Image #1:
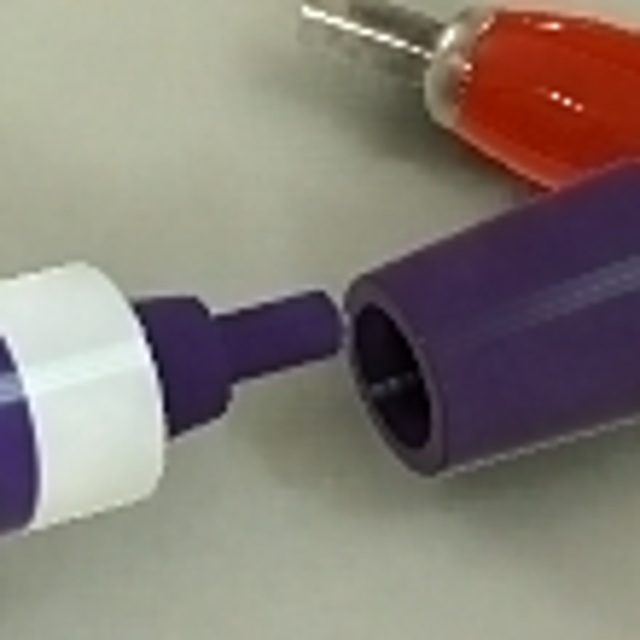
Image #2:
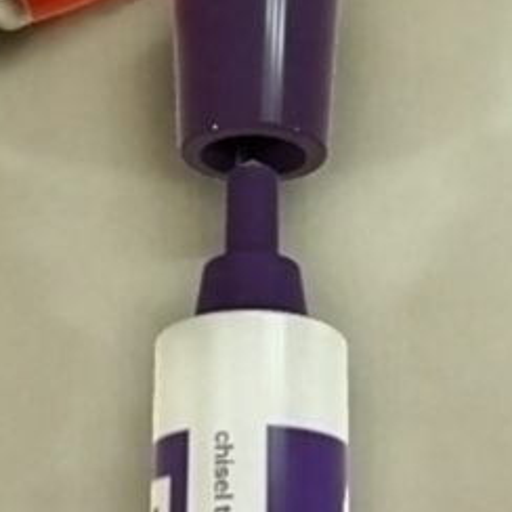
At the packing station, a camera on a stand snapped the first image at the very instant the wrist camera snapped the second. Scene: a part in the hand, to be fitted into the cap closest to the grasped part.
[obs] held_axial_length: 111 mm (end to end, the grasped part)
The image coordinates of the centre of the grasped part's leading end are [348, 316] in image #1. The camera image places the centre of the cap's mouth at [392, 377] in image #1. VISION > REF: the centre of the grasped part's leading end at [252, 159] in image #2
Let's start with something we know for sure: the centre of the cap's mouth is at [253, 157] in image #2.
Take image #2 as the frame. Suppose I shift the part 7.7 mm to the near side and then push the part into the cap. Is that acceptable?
Not yet. That move goes the wrong way. Tilt the part's back end 7° to the far side, pivoting on its leading end. Move the part 7.7 mm to the far side. Then guide it straight in.
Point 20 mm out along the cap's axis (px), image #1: [147, 465]
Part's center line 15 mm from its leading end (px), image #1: [162, 366]
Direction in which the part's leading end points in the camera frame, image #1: [0.92, -0.20, 0.34]
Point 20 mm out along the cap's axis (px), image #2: [250, 338]
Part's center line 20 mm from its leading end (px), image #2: [251, 352]
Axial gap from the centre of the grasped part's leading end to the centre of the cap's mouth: 3.8 mm
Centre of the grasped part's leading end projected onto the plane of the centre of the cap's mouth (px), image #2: [253, 125]
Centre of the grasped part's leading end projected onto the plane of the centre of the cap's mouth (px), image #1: [395, 300]
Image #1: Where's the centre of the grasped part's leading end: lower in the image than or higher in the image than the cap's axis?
Higher
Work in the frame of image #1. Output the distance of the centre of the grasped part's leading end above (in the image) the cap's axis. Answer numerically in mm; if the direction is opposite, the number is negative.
5.1
